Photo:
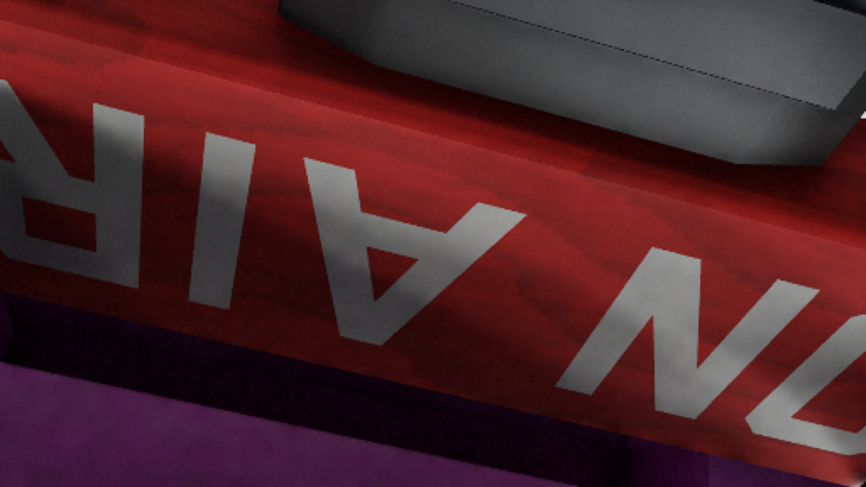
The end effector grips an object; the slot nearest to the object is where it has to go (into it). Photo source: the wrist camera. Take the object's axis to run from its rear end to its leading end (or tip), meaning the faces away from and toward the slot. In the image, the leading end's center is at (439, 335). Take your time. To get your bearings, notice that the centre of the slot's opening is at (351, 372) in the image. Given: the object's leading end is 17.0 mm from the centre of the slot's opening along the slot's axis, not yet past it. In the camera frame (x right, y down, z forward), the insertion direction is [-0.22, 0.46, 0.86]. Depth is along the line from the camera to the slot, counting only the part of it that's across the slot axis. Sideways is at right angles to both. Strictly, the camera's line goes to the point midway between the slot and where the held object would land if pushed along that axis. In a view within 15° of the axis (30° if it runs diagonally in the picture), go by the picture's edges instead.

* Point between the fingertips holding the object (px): (515, 71)
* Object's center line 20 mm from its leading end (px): (518, 171)
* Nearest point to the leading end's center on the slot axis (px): (382, 300)
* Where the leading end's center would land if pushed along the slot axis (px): (399, 401)

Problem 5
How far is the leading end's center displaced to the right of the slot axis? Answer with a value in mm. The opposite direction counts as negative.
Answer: 5.4

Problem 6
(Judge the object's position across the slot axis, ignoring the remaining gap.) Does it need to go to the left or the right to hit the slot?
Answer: left

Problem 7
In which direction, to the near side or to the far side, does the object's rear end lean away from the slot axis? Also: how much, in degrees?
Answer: 10.4° to the far side

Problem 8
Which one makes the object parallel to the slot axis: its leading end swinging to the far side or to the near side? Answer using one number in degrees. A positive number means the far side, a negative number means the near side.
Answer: 10.4

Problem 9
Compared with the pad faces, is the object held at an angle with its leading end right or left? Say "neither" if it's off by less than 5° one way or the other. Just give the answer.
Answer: neither
